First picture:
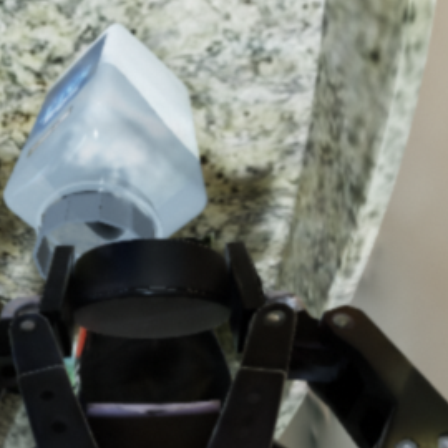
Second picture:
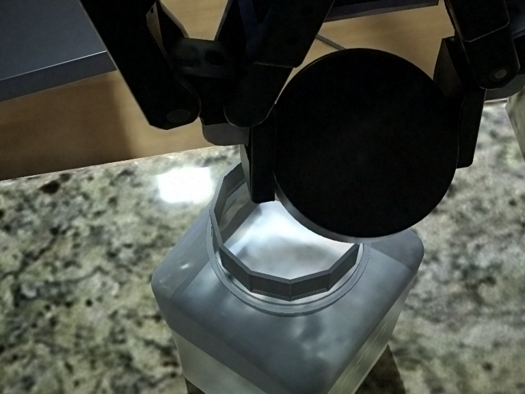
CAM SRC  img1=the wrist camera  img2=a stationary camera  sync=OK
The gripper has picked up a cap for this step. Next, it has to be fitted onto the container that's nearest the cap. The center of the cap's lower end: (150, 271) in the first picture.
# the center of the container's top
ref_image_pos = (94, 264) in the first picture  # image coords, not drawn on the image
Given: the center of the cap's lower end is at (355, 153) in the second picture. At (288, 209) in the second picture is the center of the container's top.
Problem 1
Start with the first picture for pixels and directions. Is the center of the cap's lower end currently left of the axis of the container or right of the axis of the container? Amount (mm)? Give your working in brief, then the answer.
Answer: Leading end at (150, 271), container at (94, 264)
Gap along the axis ≈ 12.2 mm
Pushed straight on, it lands at (150, 247)
Its miss has a component of 55.1 px right
Scale that way ≈ 2.59 px/mm
Offset = 55.1 / 2.59 = 21.3 mm
Answer: right, 21.3 mm
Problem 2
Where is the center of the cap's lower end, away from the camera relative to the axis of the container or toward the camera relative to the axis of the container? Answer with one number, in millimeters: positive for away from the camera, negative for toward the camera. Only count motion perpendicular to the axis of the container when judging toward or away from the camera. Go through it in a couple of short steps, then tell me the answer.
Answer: The first picture: leading end at (150, 271), container at (94, 264)
The second picture: leading end at (355, 153), container at (288, 209)
Let g be the gap along the axis, d the offset away from the first picture's camera, and s the offset to the right in the first picture
s ≈ 21.3 mm
In the first picture it looks 0.1 mm out along the axis: 0.74 g + 0.67 d - 0.05 s = 0.1
In the second picture it looks 17.6 mm out along the axis: 0.43 g - 0.9 d + 0.09 s = 17.6
Solving: g = 12.1 mm, d = -11.6 mm
Answer: -11.6
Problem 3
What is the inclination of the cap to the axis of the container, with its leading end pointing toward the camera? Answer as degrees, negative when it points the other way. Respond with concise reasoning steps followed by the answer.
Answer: If it were straight, the cap would be seen about 48° from end-on
It's seen about 68° from end-on
Its back end leans 68 - 48 = 20° away from the camera, so its leading end points toward the camera
Answer: 20
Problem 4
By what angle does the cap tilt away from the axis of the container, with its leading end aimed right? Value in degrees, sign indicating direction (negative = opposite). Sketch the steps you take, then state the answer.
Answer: Leading end at (150, 271)
10 mm back along its center line: (151, 296)
If it were straight, that would be at (151, 292)
The difference has a component of 1.2 px right
At about 2.9 px/mm, that's 1.2 / 2.9 = 0.4 mm
Its back end leans asin(0.4 / 10) = 2° that way, so its leading end points left
Answer: -2
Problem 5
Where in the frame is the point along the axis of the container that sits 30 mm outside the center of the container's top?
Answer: (86, 324)
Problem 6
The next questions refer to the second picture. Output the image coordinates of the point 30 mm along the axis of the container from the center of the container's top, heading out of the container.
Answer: (289, 164)
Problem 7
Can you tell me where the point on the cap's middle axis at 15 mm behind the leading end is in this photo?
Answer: (362, 144)
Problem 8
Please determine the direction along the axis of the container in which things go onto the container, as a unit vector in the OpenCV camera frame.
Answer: [0.02, 0.44, 0.90]
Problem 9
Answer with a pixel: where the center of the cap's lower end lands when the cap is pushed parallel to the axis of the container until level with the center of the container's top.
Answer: (352, 172)
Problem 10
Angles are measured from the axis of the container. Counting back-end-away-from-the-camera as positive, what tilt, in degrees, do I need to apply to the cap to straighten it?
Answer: 19 degrees
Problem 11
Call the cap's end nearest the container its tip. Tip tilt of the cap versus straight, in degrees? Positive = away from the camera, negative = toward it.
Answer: +19°
